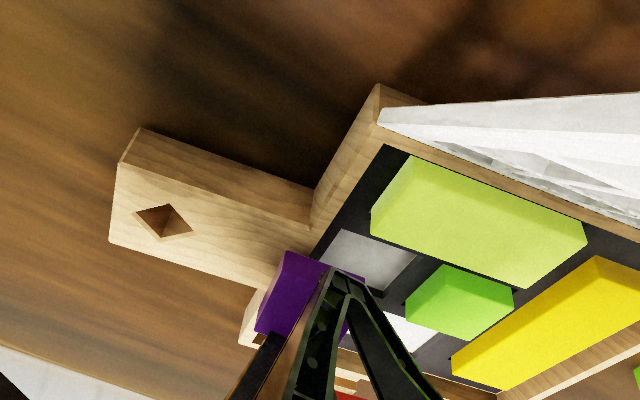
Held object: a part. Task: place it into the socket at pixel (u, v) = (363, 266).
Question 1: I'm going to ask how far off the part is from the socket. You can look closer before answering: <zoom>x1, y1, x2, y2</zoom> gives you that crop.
<zoom>170, 50, 520, 400</zoom>
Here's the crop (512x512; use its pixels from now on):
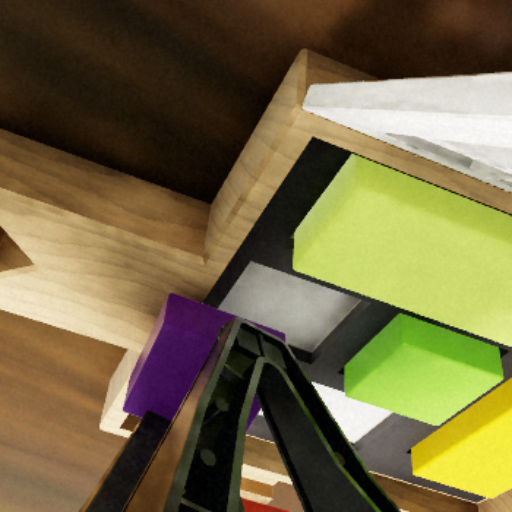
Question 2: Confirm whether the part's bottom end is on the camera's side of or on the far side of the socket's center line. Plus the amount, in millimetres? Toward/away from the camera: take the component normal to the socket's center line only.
camera's side, 0.9 mm
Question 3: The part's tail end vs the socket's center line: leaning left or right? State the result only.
right
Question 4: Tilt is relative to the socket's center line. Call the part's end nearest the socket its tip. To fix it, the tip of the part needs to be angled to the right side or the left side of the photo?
It needs to be angled to the right side.
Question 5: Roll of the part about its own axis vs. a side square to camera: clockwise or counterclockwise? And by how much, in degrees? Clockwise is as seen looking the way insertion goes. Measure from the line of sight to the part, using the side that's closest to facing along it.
clockwise, 17°
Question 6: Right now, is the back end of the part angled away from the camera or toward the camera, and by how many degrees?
Toward the camera, 15 degrees
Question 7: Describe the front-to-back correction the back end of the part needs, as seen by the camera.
Leaning away from the camera
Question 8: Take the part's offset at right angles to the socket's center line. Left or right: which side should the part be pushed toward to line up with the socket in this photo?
right
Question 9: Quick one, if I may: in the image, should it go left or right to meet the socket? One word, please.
right
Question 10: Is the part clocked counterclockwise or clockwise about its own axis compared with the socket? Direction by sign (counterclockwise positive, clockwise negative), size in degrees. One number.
1
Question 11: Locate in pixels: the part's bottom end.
(205, 355)
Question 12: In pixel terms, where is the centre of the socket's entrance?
(283, 316)
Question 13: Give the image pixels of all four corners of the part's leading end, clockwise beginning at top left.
(170, 290), (287, 332), (238, 413), (129, 376)
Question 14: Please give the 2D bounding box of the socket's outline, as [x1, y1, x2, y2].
[202, 260, 371, 364]
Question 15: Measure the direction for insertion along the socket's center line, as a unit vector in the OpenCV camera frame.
[0.11, -0.72, 0.68]
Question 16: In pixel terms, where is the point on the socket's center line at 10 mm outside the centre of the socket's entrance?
(280, 352)
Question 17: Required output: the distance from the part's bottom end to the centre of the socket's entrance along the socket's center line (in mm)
13.5 mm
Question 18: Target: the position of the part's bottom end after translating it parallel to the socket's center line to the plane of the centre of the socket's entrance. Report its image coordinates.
(213, 306)
